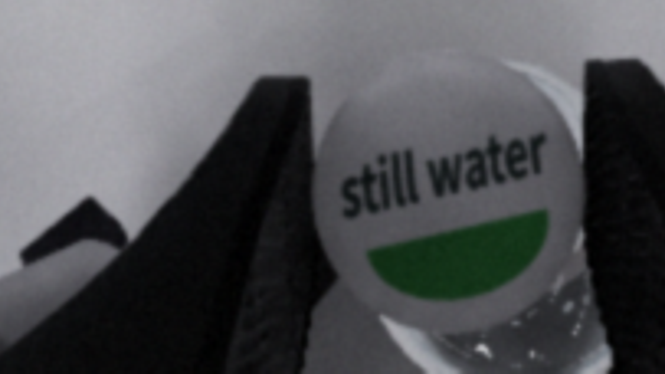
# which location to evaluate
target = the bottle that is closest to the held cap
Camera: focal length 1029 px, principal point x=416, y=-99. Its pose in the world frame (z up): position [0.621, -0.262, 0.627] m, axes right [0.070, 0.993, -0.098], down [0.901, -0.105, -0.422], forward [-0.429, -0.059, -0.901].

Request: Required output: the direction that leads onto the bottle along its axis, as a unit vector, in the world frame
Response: [0.00, 0.00, -1.00]

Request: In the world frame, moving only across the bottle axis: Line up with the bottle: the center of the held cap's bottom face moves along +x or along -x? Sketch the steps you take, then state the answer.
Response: Move right ≈ 6.9 mm, along [0.07, 1.00, 0.00]
Move toward the bottom of the picture ≈ -4.0 mm, along [1.00, -0.07, 0.00]
x: 6.9 × 0.07 + -4.0 × 1.0 = -3.5 mm
Final answer: -x

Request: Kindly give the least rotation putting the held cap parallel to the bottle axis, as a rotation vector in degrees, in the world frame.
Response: [4, -16, 0]

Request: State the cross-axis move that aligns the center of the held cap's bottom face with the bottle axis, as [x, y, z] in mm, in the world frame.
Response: [-3.5, 7.2, 0.0]

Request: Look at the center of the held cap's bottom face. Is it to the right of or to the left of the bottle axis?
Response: left

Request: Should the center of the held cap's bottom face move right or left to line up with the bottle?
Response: right

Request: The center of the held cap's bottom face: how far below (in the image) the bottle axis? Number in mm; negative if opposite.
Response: +4.0

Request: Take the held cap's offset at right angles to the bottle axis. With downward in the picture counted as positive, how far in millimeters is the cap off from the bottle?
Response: +4.0 mm

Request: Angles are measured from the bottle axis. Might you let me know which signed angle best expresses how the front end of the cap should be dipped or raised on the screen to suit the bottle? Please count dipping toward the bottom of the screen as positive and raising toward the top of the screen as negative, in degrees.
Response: +16°

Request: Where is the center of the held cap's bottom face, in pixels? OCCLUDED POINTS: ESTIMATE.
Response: x=445, y=179

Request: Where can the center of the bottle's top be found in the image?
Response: x=502, y=154

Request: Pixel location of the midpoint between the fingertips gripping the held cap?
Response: x=446, y=144

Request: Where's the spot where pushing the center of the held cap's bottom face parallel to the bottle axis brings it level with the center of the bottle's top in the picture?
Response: x=448, y=187

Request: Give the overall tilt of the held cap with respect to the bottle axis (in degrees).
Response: 17
